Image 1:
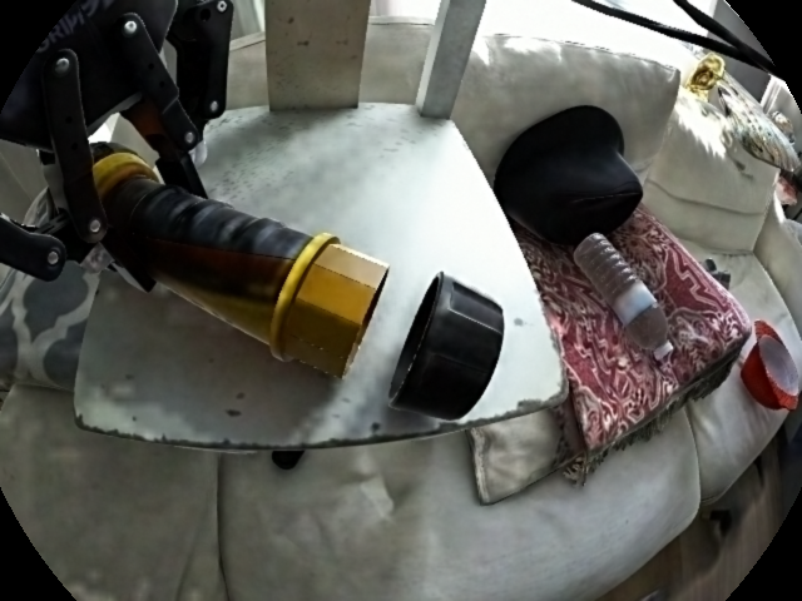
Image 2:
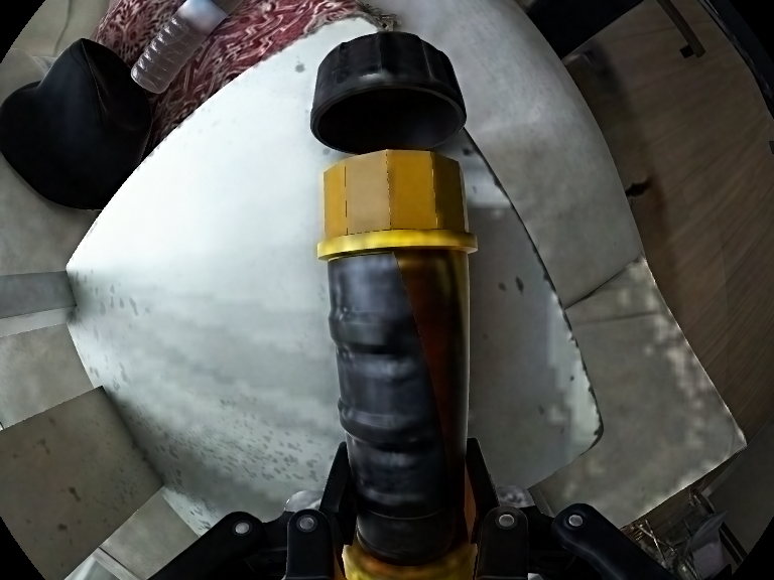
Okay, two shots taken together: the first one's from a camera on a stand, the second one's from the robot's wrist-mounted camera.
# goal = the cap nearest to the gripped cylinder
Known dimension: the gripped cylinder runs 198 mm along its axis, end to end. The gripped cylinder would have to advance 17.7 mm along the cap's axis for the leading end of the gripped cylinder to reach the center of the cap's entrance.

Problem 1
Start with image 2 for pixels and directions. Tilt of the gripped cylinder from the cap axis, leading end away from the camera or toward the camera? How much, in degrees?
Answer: away, 0.4°

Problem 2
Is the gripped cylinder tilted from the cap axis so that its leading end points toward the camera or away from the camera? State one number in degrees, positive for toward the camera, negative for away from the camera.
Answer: -0.4

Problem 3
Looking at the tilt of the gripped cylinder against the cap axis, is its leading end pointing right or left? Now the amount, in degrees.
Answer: right, 0.7°

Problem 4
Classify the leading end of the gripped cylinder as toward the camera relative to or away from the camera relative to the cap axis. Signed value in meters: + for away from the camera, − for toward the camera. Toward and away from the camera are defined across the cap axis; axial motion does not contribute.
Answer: 0.002

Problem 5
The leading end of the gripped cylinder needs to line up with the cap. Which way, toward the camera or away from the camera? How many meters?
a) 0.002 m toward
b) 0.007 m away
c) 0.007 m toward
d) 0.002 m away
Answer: a
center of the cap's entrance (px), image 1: [413, 337]
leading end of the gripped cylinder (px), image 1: [366, 322]
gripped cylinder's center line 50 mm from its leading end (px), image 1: [251, 273]
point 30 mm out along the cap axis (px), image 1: [335, 307]
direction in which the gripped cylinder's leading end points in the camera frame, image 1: [0.93, 0.38, 0.02]
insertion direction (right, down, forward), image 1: [0.93, 0.36, 0.02]
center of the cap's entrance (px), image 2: [388, 127]
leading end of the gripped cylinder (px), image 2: [393, 177]
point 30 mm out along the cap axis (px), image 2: [395, 211]
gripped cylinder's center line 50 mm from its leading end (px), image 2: [401, 330]
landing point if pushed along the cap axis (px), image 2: [389, 130]
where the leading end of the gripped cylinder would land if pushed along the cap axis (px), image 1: [411, 340]
